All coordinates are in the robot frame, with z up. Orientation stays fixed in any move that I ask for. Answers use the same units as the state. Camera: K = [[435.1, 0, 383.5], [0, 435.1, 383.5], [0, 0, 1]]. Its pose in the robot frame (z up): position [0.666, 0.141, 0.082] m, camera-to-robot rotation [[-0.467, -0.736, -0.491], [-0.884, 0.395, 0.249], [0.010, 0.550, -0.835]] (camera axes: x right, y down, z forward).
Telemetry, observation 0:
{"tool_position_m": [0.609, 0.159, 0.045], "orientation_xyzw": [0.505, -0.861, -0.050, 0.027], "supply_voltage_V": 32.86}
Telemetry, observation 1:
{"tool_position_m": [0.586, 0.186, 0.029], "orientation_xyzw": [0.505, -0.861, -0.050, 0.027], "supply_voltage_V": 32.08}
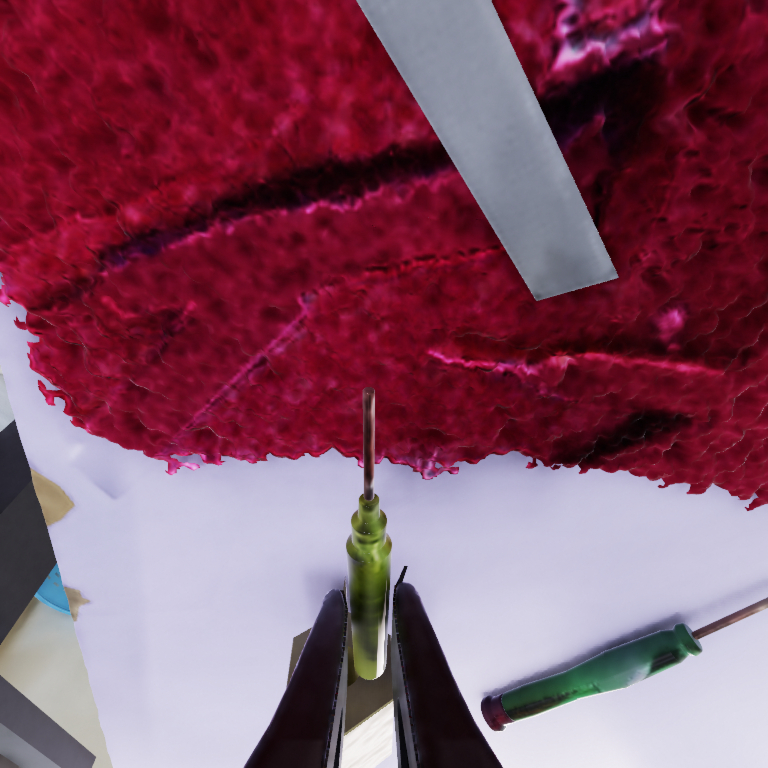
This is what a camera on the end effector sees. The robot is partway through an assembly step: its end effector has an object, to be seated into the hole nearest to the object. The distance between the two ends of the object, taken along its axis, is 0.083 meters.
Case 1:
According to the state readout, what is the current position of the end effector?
[0.586, 0.186, 0.029]
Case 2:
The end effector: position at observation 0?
[0.609, 0.159, 0.045]
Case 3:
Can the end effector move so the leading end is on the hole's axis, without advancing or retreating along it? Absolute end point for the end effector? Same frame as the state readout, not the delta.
[0.590, 0.194, 0.021]
